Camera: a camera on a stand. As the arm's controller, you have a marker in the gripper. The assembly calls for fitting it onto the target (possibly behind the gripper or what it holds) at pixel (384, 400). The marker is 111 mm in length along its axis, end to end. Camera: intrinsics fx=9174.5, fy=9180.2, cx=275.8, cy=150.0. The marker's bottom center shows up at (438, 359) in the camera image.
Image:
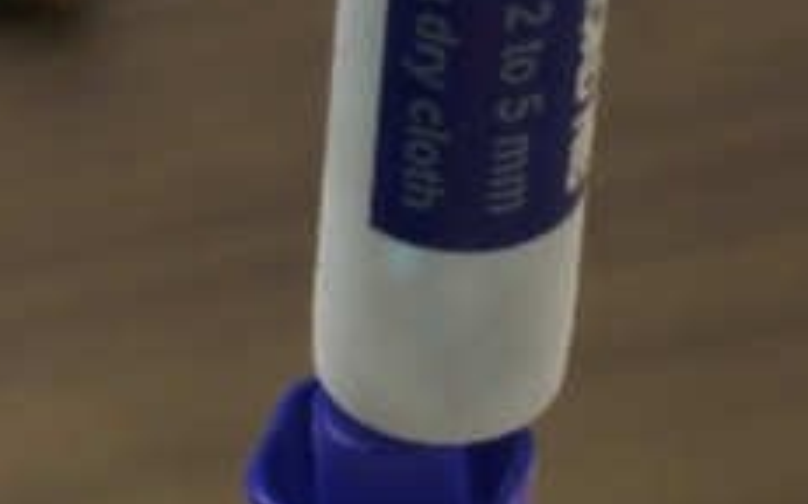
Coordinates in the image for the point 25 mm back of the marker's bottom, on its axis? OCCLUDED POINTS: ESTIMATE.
(463, 79)
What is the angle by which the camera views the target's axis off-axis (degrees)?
43°
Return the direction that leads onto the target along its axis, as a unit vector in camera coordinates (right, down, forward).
[0.06, 0.70, 0.71]
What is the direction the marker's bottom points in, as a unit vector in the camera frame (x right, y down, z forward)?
[-0.05, 0.75, 0.66]
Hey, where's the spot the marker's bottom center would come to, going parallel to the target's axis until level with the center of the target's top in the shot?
(440, 382)
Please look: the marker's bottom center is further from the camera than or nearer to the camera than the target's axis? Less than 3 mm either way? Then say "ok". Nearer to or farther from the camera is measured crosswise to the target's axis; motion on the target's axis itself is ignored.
ok
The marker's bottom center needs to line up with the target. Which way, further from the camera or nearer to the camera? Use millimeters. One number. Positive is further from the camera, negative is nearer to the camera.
-1
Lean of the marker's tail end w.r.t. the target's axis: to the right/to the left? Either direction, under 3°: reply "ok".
right
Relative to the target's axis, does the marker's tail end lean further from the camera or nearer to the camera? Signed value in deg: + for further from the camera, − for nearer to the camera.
4
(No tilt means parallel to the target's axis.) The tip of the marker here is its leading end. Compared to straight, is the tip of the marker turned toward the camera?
Yes
